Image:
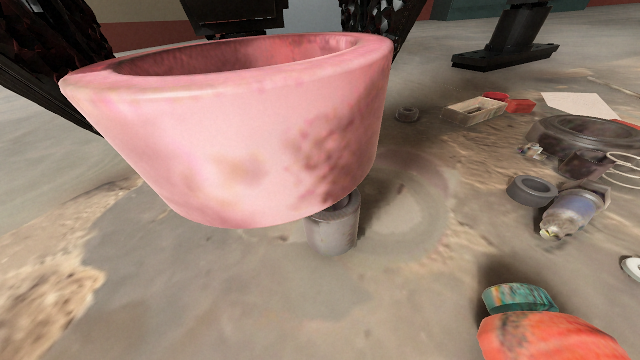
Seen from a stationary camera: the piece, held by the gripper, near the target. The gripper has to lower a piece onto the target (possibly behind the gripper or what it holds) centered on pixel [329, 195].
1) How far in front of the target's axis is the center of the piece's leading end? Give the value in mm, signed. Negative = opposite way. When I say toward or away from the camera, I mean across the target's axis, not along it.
-4.0
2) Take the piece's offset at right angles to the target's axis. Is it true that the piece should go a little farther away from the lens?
No
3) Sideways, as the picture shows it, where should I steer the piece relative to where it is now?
Further right
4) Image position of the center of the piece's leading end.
[274, 145]
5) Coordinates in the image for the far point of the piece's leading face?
[276, 108]
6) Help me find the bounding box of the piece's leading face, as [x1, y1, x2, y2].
[163, 107, 375, 230]
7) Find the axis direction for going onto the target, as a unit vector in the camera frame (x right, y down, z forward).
[0.07, 0.75, 0.66]
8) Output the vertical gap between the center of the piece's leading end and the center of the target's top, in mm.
26.1 mm
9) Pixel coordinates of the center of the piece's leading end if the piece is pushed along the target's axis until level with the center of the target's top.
[288, 195]
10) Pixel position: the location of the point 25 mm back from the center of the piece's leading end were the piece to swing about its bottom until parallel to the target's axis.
[253, 64]
